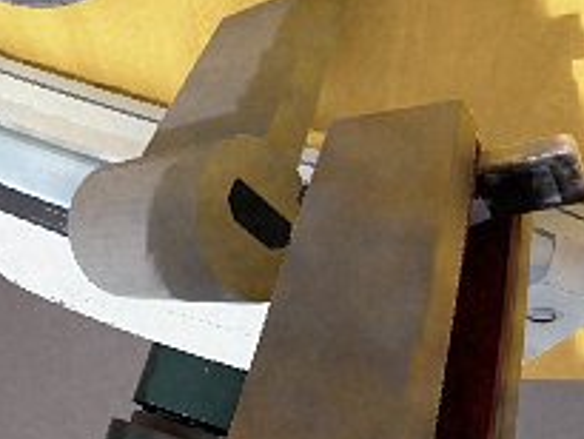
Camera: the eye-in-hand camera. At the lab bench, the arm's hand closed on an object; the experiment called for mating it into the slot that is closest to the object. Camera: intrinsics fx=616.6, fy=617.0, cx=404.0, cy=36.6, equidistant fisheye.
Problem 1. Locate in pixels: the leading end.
(315, 214)

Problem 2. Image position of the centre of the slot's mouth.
(259, 218)

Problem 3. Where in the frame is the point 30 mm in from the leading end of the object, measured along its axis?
(523, 181)

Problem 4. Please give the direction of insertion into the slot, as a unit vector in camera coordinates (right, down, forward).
[-0.86, 0.25, 0.45]

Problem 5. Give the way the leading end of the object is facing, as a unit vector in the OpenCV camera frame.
[-0.90, 0.25, 0.37]

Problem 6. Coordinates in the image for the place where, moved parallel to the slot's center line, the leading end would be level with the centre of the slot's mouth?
(280, 218)

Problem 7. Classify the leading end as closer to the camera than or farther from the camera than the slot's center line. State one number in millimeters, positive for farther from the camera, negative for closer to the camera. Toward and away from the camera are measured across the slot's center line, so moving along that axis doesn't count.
4.3

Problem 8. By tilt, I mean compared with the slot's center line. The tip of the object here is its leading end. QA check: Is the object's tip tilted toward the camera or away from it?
The tip is tilted 5° toward the camera.

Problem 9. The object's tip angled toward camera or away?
toward
